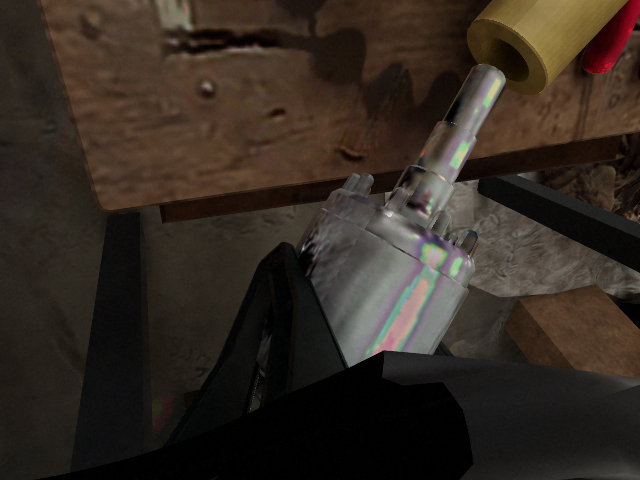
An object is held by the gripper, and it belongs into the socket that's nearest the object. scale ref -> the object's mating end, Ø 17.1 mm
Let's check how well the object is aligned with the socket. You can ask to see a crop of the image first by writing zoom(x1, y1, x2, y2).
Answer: zoom(300, 0, 640, 340)
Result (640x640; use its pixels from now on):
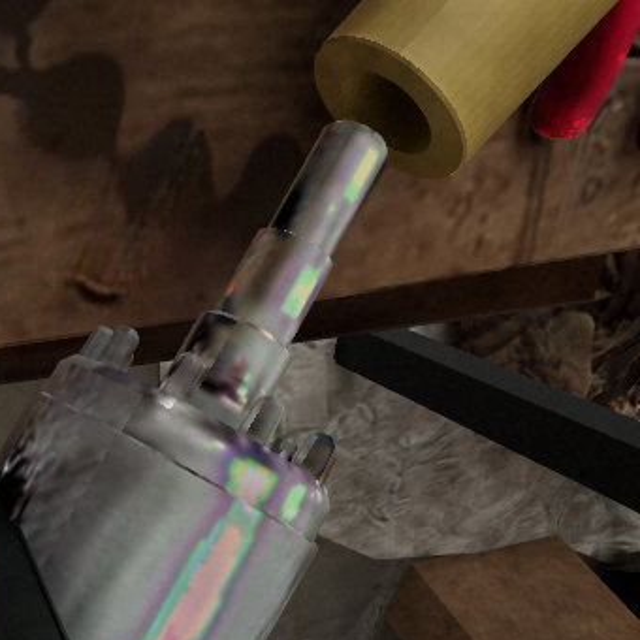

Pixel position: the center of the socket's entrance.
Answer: [384, 113]

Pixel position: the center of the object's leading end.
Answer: [358, 137]

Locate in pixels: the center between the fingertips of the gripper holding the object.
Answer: [79, 541]

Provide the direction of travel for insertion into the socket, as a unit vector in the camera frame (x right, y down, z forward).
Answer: [0.68, -0.73, -0.08]

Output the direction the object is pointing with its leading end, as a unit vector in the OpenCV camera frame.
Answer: [0.49, -0.87, -0.04]

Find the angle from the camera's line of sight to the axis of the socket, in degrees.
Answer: 64°

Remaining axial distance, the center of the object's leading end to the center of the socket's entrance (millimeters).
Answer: 10.0 mm

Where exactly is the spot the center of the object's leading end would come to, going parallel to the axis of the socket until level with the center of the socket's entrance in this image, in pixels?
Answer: [400, 91]

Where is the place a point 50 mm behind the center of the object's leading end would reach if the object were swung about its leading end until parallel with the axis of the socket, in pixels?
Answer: [152, 359]

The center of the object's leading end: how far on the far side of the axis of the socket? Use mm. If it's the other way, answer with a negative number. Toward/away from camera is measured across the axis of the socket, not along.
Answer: -8.7

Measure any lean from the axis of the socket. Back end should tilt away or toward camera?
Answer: away

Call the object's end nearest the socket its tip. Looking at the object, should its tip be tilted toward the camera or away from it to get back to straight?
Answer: toward

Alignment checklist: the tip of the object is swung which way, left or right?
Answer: left

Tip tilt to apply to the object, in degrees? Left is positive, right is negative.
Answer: -14°
